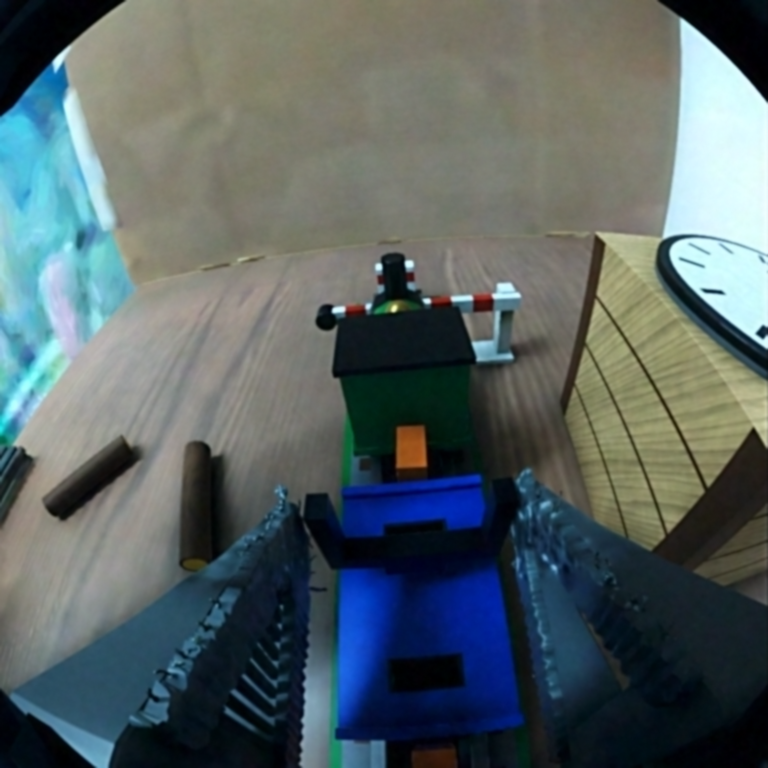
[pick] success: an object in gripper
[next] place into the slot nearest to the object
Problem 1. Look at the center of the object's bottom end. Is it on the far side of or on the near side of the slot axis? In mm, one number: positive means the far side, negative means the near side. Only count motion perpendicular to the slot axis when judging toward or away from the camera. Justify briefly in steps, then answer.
Bottom at (415,564), slot at (415,535)
Gap along the axis ≈ 6.8 mm
Pushed straight in, it lands at (416,571)
Its miss has a component of 36.4 px to the near side
Scale that way ≈ 2.46 px/mm
Offset = 36.4 / 2.46 = 14.8 mm
Answer: -14.8
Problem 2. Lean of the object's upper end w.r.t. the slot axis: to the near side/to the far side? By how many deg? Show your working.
If it were straight, the object would be seen about 22° from end-on
It's seen about 22° from end-on
Its upper end leans 22 - 22 = 0°
Answer: 0°
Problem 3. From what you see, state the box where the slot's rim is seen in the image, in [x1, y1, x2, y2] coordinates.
[386, 521, 446, 549]
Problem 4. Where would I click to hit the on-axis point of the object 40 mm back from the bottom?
(410,506)
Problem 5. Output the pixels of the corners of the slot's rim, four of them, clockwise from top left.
(386,526), (443,521), (446,543), (386,549)
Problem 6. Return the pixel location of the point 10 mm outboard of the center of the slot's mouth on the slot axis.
(414,523)
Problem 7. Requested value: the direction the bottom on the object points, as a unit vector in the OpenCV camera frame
[0.10, 0.75, 0.65]
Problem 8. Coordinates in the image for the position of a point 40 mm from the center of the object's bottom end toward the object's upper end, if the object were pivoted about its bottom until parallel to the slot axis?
(409,507)
